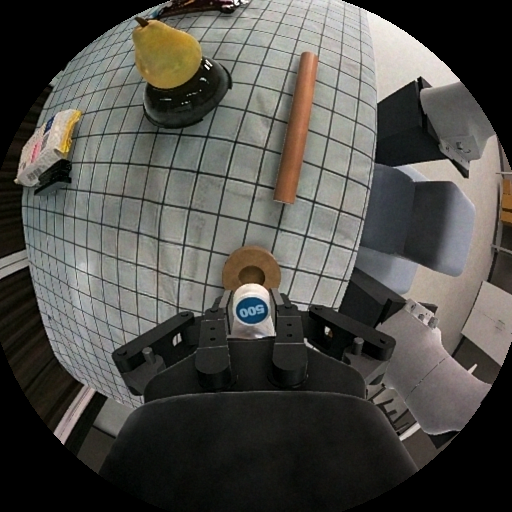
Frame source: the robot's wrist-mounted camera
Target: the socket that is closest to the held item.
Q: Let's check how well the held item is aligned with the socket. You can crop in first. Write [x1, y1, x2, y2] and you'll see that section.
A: [180, 240, 290, 350]
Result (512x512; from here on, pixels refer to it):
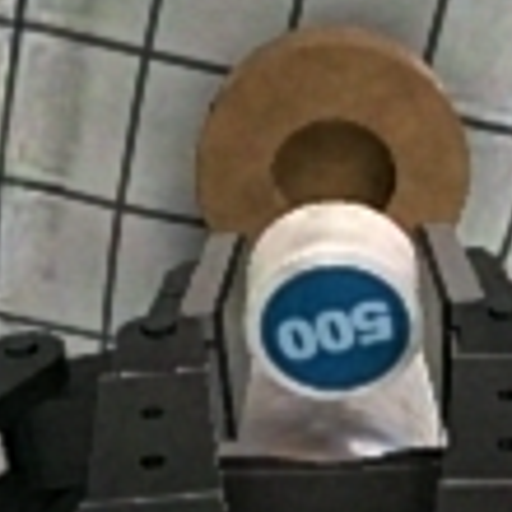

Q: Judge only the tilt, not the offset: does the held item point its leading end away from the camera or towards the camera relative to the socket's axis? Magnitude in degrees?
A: 0°

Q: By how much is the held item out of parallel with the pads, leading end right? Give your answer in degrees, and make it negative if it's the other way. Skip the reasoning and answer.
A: 0

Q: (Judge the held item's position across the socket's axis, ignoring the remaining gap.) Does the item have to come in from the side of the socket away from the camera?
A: No

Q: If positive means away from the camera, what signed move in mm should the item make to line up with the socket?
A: +8.5 mm

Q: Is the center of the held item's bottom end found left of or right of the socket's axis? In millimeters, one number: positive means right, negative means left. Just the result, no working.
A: -1.3
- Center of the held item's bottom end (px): (333, 280)
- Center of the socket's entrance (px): (333, 178)
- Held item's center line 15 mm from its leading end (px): (335, 324)
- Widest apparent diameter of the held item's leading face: 172 px
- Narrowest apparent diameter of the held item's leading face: 148 px
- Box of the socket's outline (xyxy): [269, 118, 396, 236]
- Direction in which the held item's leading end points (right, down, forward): [-0.04, -0.27, 0.96]
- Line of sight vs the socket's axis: 22°

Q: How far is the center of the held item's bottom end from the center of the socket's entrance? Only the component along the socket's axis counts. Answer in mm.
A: Can't tell exactly from this far: about 67 to 90 mm. A closer look would help.
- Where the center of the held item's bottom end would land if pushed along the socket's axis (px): (326, 148)
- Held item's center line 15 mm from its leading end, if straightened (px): (335, 323)
